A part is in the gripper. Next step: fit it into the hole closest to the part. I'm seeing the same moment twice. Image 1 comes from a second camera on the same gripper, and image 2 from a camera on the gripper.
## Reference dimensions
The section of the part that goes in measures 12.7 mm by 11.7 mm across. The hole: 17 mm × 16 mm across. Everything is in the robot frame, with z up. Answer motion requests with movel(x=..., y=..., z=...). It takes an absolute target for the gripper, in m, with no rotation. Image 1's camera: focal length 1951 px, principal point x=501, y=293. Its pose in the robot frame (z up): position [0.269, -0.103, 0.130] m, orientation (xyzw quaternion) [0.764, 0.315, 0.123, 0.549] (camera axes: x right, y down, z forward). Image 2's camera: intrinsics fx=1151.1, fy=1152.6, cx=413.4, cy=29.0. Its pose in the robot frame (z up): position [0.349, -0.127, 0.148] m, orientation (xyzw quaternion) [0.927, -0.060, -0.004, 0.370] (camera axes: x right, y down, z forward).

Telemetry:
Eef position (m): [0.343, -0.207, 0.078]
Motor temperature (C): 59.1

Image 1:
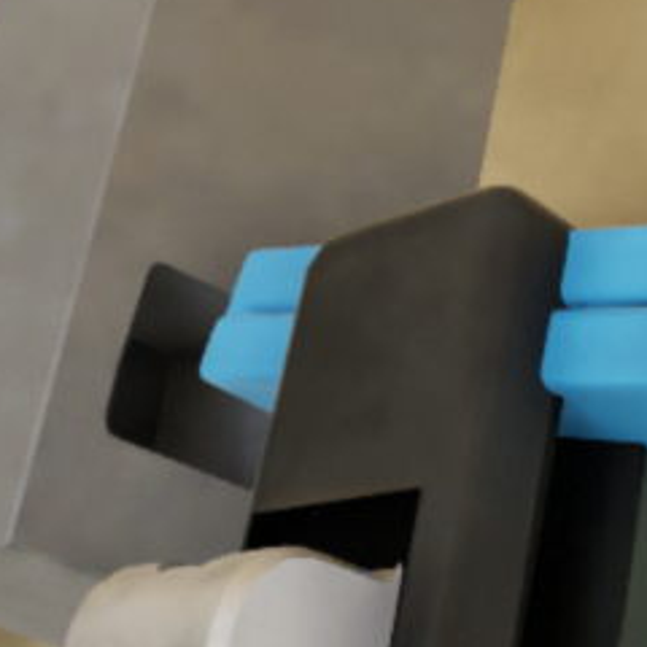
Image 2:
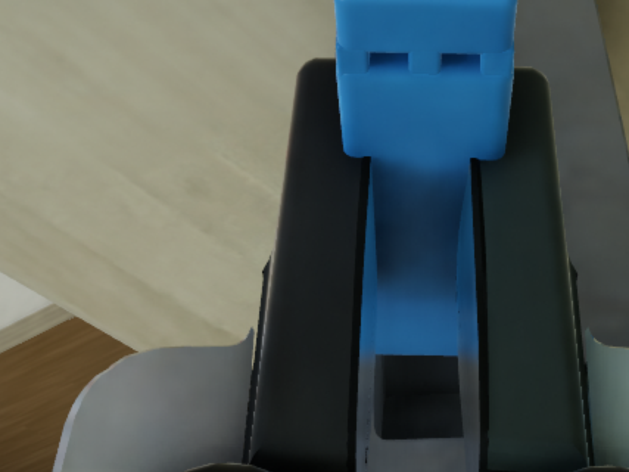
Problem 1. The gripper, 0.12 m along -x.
movel(x=0.223, y=-0.207, z=0.078)
